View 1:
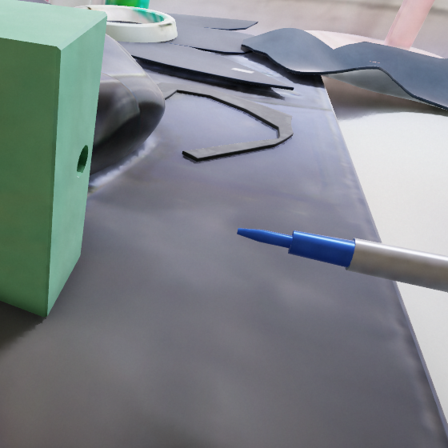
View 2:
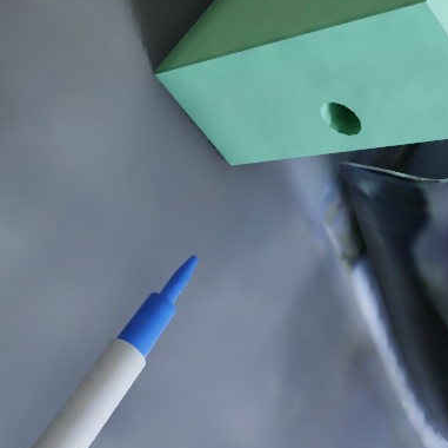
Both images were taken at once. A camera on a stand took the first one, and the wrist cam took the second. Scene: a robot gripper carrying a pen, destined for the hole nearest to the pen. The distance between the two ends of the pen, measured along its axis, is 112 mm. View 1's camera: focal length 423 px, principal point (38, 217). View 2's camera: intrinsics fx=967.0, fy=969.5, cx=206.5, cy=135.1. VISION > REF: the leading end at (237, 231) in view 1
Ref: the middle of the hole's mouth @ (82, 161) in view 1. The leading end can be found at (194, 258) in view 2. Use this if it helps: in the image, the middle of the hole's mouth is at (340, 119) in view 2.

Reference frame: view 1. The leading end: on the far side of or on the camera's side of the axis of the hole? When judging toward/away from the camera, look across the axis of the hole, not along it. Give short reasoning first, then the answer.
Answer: View 1: leading end at (237, 231), hole at (82, 161)
View 2: leading end at (194, 258), hole at (340, 119)
Let g be the gap along the axis, d the offset away from view 1's camera, and s the offset downward in view 1
s ≈ 5.9 mm
In view 1 it looks 32.0 mm out along the axis: 0.97 g + 0.25 d - 0.01 s = 32.0
In view 2 it looks -6.2 mm across the axis (right is positive): 0.42 d - 0.91 s = -6.2
Solving: g = 33.6 mm, d = -2.0 mm
Answer: Camera's side
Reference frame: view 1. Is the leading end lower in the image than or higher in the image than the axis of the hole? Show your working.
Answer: Leading end at (237, 231), hole at (82, 161)
Gap along the axis ≈ 33.6 mm
Pushed straight in, it lands at (73, 187)
Its miss has a component of 27.2 px down in the image
Scale that way ≈ 4.63 px/mm
Offset = 27.2 / 4.63 = 5.9 mm
Answer: Lower
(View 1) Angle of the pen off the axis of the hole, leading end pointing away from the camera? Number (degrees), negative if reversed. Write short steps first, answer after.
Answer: If it were straight, the pen would be seen about 97° from end-on
It's seen about 88° from end-on
Its back end leans 97 - 88 = 9° towards the camera, so its leading end points away from the camera
Answer: 9
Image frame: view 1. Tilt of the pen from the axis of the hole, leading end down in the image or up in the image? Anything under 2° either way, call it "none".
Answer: Down
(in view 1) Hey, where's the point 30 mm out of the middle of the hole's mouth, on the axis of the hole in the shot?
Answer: (226, 196)
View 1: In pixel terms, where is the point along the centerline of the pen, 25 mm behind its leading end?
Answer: (401, 264)
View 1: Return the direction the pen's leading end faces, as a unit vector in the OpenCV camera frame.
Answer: [-0.87, -0.21, 0.45]
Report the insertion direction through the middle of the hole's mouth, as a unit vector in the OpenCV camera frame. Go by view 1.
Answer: [-0.91, -0.27, 0.31]
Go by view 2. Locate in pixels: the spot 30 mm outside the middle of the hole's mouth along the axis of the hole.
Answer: (244, 262)
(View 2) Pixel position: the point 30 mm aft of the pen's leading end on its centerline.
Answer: (75, 426)
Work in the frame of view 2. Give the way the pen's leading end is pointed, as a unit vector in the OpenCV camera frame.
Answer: [0.49, -0.62, 0.62]
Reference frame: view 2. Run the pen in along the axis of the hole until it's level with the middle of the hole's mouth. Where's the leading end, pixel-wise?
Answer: (307, 99)
